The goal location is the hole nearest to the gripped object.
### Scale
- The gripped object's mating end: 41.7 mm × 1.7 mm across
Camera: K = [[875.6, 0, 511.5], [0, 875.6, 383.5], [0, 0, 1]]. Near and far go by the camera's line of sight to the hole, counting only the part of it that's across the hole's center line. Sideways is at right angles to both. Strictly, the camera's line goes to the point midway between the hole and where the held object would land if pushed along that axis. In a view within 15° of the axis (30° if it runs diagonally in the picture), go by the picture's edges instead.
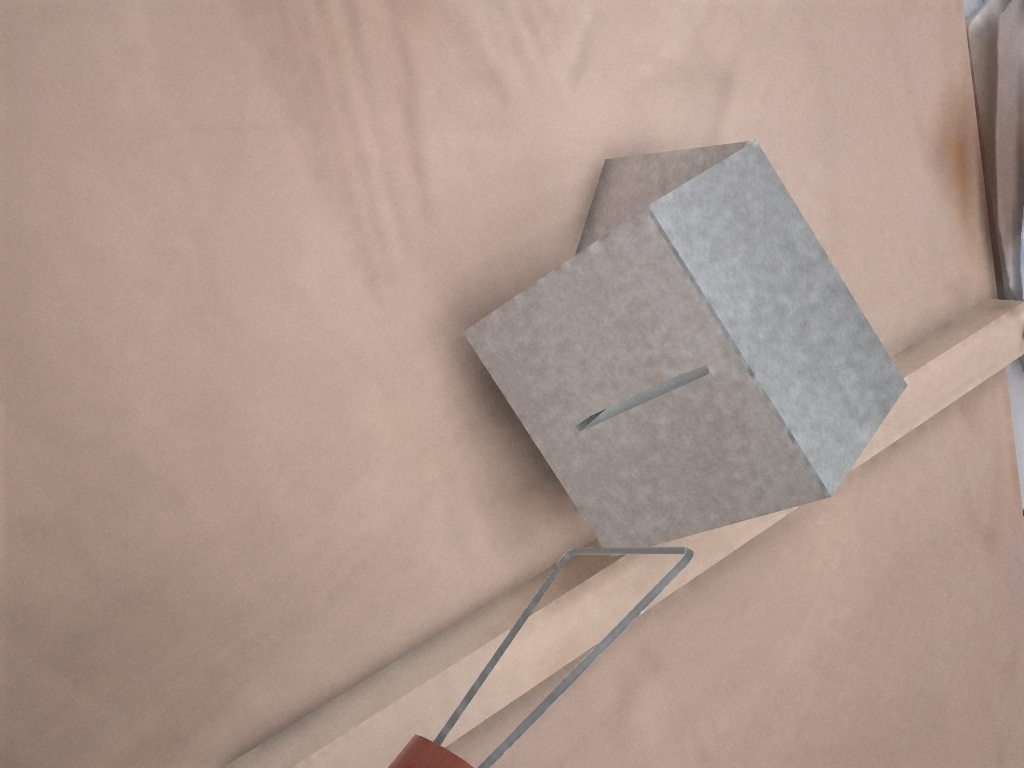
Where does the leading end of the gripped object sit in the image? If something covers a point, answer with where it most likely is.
(627, 547)

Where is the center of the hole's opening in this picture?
(636, 400)

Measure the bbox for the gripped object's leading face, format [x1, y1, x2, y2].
[571, 543, 697, 550]

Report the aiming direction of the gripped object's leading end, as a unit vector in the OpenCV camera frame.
[0.62, -0.64, 0.44]

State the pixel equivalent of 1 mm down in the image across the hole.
4.5

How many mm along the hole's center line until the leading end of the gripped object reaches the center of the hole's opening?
38.7 mm

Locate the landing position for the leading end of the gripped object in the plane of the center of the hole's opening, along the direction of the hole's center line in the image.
(719, 446)

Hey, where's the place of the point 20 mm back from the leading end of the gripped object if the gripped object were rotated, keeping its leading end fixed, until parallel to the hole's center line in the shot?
(567, 613)

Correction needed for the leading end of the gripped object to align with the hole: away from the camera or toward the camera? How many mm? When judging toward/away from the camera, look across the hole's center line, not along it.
7.3 mm away

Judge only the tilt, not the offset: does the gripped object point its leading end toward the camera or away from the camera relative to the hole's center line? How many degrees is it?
17° toward

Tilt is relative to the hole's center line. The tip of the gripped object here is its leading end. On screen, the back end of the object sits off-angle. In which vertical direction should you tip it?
Up
